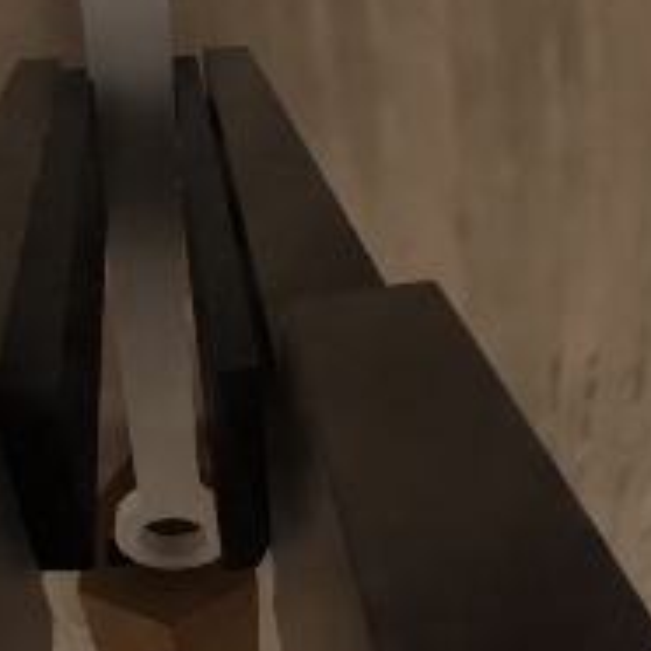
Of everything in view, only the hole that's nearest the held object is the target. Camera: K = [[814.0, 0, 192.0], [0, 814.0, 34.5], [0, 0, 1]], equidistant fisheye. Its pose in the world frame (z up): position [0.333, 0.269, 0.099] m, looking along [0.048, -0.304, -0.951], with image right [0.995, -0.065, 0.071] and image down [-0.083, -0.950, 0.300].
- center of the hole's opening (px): (164, 548)
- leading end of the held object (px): (176, 558)
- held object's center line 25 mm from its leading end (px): (163, 439)
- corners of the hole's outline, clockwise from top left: (106, 538), (221, 529), (225, 556), (106, 566)
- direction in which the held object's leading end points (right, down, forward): [0.05, 0.95, 0.32]
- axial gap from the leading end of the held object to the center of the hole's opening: 2 mm
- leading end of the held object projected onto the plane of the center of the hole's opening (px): (177, 567)
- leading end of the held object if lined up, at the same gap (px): (163, 539)
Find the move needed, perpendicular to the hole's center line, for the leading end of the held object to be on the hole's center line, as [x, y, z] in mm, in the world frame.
[-1.6, 0.0, -3.5]
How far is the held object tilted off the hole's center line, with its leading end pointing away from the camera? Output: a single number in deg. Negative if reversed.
1
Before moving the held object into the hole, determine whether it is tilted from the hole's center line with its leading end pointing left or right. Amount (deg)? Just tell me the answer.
1° left
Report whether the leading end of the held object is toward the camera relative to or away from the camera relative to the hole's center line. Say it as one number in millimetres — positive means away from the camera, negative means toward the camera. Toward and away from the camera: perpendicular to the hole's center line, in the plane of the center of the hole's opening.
-4
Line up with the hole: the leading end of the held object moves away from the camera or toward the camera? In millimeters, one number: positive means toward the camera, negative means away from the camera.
-4
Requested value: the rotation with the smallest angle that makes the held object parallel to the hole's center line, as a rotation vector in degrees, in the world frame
[-1, 0, 1]
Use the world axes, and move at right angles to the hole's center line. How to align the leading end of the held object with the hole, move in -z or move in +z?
-z
